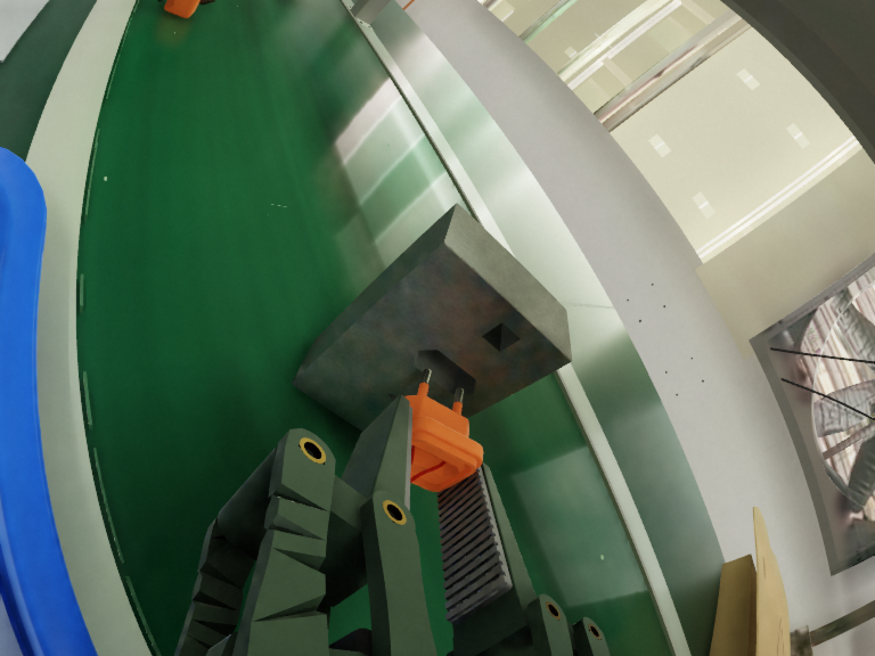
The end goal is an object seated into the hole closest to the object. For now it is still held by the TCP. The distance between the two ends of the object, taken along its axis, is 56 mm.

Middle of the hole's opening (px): (445, 373)
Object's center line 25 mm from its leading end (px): (435, 424)
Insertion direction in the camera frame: [0.16, -0.64, 0.75]
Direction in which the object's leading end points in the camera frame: [0.15, -0.62, 0.77]
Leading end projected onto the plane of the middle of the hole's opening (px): (444, 377)
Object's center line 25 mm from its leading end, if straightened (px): (434, 425)
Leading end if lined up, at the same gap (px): (444, 376)
